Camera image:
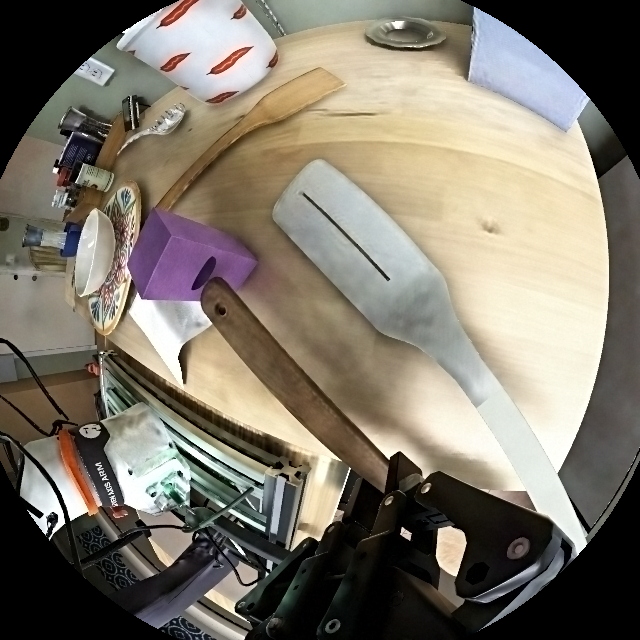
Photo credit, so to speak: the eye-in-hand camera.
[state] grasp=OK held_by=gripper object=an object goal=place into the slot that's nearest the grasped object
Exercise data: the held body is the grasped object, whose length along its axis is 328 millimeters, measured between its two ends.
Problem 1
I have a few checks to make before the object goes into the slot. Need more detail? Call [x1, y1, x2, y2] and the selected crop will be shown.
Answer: [130, 230, 350, 450]
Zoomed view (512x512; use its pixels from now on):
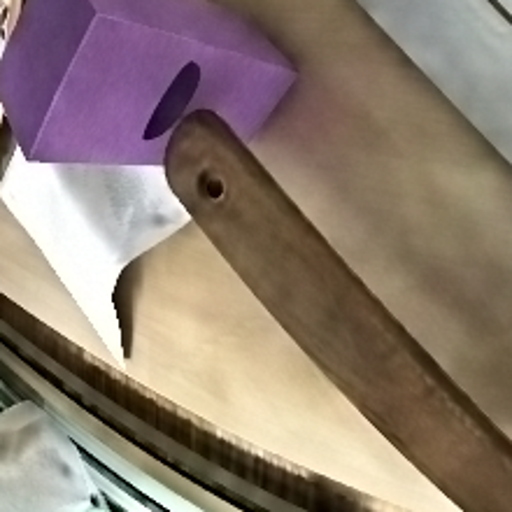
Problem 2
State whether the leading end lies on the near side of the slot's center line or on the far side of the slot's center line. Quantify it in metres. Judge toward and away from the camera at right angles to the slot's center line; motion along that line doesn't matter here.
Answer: 0.0042 m to the far side
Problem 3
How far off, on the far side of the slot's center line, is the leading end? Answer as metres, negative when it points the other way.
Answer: 0.0042
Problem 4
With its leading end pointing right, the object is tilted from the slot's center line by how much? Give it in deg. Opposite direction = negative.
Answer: -0.5
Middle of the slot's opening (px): (174, 102)
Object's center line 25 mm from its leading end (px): (228, 189)
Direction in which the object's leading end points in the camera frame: [-0.69, -0.68, 0.22]
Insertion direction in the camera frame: [-0.69, -0.69, 0.23]
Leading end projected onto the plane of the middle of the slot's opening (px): (171, 116)
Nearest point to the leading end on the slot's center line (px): (187, 119)
